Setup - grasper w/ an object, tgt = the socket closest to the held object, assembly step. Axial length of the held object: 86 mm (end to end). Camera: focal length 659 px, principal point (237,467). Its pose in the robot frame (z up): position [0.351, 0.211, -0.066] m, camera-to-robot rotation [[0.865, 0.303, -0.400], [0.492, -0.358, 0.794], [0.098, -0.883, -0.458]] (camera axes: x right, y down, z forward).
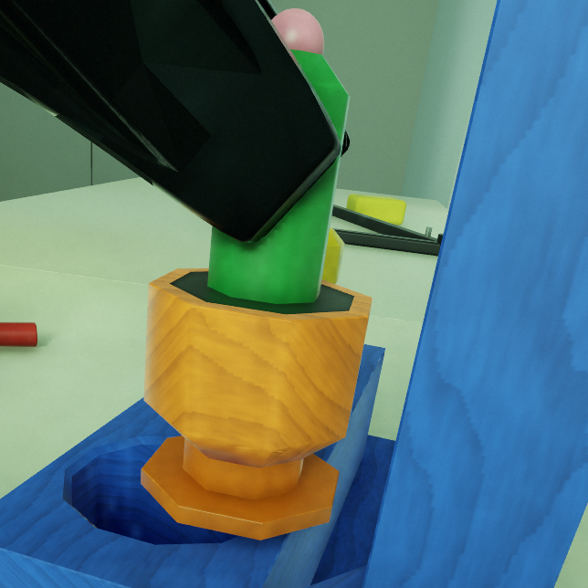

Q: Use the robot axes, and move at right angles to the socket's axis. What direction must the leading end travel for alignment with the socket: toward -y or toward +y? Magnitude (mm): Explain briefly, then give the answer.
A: Move to the right ≈ -14.4 mm, along [0.87, 0.49, 0.00]
Move further from the camera ≈ 0.9 mm, along [-0.49, 0.87, 0.00]
y: -14.4 × 0.49 + 0.9 × 0.87 = -6.3 mm
Answer: -y, 6.3 mm
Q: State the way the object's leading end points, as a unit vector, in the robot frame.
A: [0.00, -0.01, -1.00]
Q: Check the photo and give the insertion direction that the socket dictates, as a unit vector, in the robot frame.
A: [0.00, 0.00, -1.00]
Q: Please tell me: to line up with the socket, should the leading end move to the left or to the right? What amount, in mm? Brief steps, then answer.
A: Leading end at (241,485), socket at (175,482)
Gap along the axis ≈ 1.2 mm
Pushed straight in, it lands at (240,490)
Its miss has a component of 66.1 px to the right
Scale that way ≈ 4.6 px/mm
Offset = 66.1 / 4.6 = 14.4 mm
Answer: Left, 14.4 mm
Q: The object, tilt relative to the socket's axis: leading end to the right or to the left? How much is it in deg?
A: 0°
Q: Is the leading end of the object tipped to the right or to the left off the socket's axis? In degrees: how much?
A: 0°
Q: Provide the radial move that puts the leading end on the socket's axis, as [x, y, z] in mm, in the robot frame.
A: [-13.0, -6.2, 0.0]
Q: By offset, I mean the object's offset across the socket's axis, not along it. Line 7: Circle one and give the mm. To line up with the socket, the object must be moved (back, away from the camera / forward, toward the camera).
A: Back, away from the camera, 0.9 mm
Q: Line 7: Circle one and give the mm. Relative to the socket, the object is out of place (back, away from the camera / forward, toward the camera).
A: Forward, toward the camera, 0.9 mm
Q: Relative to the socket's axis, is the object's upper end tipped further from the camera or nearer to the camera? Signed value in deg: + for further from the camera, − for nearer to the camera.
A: 1
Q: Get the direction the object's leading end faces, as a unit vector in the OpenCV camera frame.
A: [-0.10, 0.89, 0.45]
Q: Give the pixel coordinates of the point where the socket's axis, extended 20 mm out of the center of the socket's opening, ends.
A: (180,396)
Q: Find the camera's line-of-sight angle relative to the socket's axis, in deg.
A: 61°
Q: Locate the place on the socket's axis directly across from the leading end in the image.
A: (175,477)
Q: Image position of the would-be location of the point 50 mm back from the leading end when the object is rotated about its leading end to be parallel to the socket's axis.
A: (269,246)
